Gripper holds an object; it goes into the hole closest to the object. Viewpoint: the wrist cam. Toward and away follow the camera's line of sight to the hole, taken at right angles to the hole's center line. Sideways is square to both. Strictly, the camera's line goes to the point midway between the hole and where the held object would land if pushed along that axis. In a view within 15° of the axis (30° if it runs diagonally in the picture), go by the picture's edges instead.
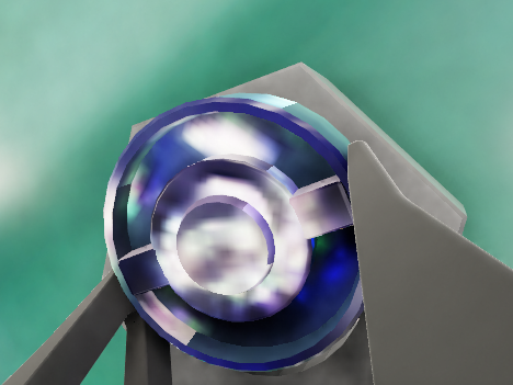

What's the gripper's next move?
Tilt the object's rear end 11° up in the image, pivoting on its leading end. Shift the object 11.3 mm down in the image and 12.3 mm away from the camera. Then slide it straight in.
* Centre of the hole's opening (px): (252, 262)
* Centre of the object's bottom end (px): (251, 218)
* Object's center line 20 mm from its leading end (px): (225, 245)
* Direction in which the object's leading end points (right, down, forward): [0.31, -0.21, 0.93]
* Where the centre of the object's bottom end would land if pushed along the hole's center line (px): (272, 211)
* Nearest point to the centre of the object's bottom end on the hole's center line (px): (230, 274)
